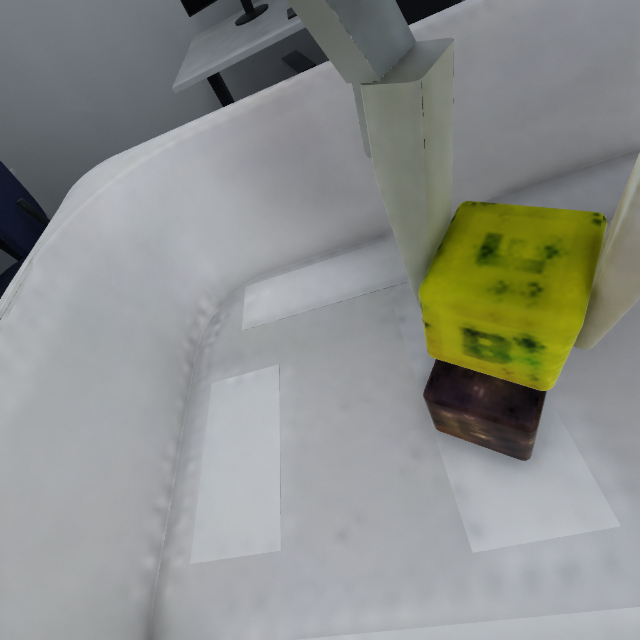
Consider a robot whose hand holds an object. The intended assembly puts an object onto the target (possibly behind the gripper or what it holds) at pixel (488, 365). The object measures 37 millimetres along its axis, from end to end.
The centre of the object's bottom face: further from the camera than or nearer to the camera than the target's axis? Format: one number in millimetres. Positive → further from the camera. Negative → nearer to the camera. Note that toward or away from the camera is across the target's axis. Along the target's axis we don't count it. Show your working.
Leading end at (499, 328), target at (488, 365)
Gap along the axis ≈ 12.6 mm
Pushed straight on, it lands at (499, 348)
Its miss has a component of 17.5 px further from the camera
Scale that way ≈ 2.52 px/mm
Offset = 17.5 / 2.52 = 6.9 mm
Final answer: 6.9
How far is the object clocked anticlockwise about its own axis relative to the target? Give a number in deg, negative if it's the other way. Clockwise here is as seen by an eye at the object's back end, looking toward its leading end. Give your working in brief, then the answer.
Across its leading end, its midline runs from (444, 315) to (563, 344)
Matched to the target, that would run from (444, 316) to (563, 343)
So it's rolled about 1° clockwise
Final answer: -1
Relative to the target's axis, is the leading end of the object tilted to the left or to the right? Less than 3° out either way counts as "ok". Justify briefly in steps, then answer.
Leading end at (499, 328)
30 mm back along its center line: (508, 267)
If it were straight, that would be at (499, 267)
The difference has a component of 9.2 px to the right
At about 4.23 px/mm, that's 9.2 / 4.23 = 2.2 mm
Its back end leans asin(2.2 / 30) = 4° that way, so its leading end points to the left
Final answer: Left
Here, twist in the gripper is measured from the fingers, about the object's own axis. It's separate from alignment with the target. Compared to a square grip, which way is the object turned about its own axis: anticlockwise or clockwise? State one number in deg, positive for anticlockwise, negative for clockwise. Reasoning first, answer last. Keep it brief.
Across its leading end, its midline runs from (444, 315) to (563, 344)
Square in the fingers, that would run from (444, 314) to (562, 344)
So it's rolled about 1° anticlockwise
Final answer: 1
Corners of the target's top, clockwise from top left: (452, 315), (557, 334), (534, 430), (421, 395)
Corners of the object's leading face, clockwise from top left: (461, 276), (575, 298), (549, 395), (426, 357)
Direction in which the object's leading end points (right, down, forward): [0.30, 0.55, 0.78]
